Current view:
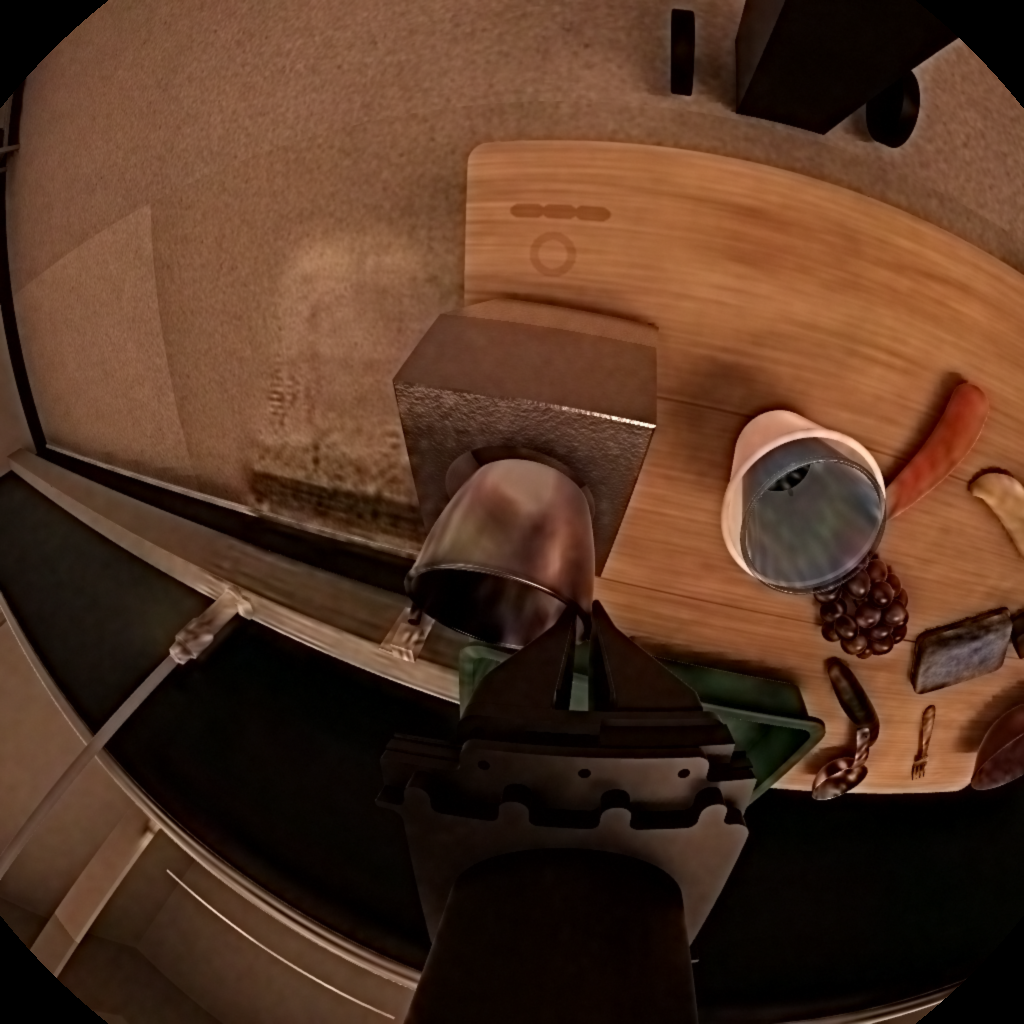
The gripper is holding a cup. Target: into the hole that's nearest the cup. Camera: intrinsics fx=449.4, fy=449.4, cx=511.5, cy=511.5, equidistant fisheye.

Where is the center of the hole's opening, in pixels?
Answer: (518, 501)

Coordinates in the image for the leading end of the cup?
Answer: (528, 497)

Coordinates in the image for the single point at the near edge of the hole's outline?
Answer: (532, 450)

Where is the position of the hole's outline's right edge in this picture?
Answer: (591, 522)

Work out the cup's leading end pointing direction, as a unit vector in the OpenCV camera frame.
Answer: [0.24, -0.79, 0.56]

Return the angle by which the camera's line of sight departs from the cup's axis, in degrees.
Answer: 54 deg

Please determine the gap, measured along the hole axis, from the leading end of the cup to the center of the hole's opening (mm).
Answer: 5.1 mm

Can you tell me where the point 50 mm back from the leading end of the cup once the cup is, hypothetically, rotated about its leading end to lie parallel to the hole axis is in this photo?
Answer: (500, 597)

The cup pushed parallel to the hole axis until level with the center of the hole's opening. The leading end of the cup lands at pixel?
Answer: (530, 489)

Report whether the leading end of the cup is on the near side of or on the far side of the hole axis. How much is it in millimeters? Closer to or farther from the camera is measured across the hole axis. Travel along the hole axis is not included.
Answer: Near side, 11.4 mm

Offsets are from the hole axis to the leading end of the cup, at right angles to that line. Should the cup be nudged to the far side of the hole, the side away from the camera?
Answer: Yes
